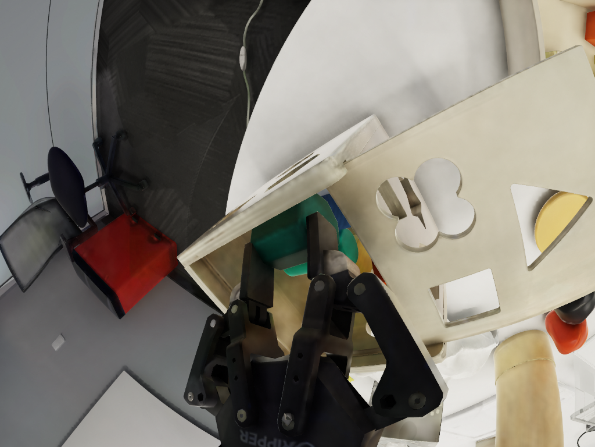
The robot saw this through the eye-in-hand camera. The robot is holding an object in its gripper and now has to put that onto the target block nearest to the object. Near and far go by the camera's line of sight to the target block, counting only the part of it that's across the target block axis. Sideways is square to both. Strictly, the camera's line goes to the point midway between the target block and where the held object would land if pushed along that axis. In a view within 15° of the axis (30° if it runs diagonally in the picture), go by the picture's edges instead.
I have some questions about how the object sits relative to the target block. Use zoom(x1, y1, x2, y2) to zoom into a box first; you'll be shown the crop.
zoom(240, 140, 360, 260)
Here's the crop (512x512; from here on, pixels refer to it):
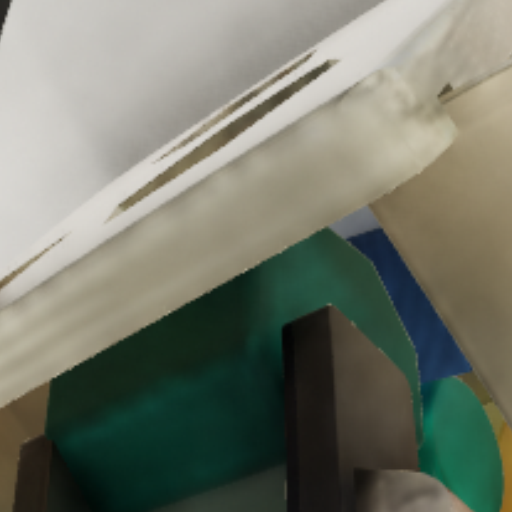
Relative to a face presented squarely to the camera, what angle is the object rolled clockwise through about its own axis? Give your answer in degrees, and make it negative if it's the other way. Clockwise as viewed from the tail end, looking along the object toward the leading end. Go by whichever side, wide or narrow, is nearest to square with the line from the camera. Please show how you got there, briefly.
Across its leading end, its midline runs from (265, 297) to (319, 403)
Square to the camera, that would run from (257, 302) to (327, 399)
So it's rolled about 11° clockwise
Answer: +11
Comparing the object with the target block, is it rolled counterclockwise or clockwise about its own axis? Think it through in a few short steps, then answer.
Across its leading end, its midline runs from (265, 297) to (319, 403)
Matched to the target block, that would run from (272, 294) to (312, 405)
So it's rolled about 8° counterclockwise
Answer: counterclockwise
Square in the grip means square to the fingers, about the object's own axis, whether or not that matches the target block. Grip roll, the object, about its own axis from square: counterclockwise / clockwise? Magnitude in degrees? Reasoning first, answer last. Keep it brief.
Across its leading end, its midline runs from (265, 297) to (319, 403)
Square in the fingers, that would run from (266, 297) to (318, 403)
So it's rolled about 1° counterclockwise
Answer: 1 deg counterclockwise
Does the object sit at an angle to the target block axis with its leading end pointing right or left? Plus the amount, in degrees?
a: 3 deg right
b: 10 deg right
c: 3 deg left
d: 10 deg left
b
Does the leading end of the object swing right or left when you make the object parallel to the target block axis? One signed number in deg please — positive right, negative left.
-10
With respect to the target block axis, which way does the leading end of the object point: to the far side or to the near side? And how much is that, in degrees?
6 deg to the far side
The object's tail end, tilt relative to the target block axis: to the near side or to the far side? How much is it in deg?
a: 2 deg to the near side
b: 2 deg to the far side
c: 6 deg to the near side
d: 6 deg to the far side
c
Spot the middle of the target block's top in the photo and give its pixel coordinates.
(367, 318)
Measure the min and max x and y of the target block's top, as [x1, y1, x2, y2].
[259, 219, 476, 407]
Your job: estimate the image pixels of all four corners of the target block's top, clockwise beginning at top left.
(259, 264), (411, 219), (476, 375), (328, 407)
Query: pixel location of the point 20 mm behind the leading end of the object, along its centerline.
(231, 395)
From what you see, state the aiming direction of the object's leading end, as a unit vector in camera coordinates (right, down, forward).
[0.48, -0.32, 0.82]
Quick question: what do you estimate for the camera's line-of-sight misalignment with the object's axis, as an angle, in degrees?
33
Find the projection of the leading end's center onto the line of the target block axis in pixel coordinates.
(334, 370)
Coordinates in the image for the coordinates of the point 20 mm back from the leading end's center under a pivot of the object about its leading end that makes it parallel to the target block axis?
(243, 418)
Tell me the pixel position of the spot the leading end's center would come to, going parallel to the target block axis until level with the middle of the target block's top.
(328, 300)
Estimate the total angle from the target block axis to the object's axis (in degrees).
11
